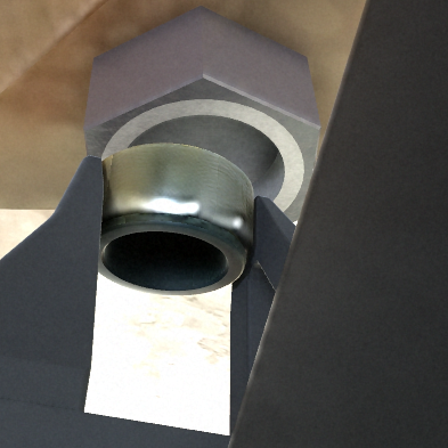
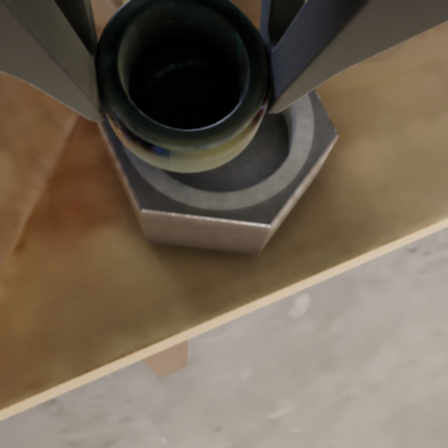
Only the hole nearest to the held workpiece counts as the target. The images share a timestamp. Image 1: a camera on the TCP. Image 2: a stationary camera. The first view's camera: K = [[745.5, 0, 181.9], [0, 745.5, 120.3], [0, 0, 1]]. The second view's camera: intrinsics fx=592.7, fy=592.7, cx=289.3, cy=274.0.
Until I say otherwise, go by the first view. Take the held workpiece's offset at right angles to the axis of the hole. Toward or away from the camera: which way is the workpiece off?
Toward the camera
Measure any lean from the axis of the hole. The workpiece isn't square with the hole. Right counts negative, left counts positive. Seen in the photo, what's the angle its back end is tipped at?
4°
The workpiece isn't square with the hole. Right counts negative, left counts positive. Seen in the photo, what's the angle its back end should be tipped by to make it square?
-4°
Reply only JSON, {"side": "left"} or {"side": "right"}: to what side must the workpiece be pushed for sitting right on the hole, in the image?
{"side": "right"}
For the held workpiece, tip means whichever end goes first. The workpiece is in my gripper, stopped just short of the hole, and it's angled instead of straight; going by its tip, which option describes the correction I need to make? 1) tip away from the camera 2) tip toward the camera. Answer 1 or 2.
1
